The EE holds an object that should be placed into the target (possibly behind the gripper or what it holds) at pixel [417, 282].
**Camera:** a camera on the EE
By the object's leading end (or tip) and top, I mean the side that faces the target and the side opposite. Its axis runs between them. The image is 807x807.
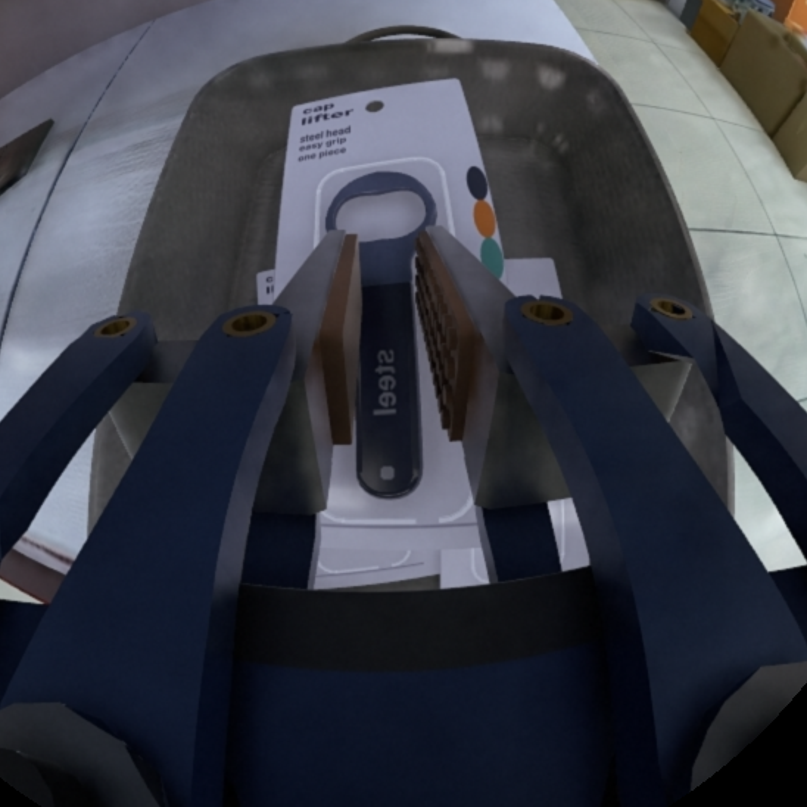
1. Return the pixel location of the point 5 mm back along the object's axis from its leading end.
(381, 254)

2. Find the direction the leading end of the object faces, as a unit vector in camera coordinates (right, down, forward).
[0.24, 0.32, 0.92]

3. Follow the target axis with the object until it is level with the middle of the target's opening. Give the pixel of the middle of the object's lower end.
(387, 284)

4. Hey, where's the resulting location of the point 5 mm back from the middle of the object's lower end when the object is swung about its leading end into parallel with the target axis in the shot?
(383, 253)

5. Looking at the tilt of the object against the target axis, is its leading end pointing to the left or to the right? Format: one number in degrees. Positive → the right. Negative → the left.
6

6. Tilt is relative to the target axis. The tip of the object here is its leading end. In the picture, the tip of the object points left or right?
right

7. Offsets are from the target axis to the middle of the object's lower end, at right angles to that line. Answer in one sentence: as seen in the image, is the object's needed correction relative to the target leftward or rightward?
Its needed correction is rightward.

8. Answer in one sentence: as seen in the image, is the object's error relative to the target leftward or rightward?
Its error is leftward.

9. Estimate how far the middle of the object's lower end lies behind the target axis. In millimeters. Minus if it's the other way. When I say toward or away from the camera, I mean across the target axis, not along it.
0.1

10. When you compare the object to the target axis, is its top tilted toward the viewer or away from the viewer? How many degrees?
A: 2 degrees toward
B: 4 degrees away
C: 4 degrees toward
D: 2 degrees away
A

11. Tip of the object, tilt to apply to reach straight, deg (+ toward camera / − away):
2°

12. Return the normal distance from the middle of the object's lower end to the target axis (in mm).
9.8 mm
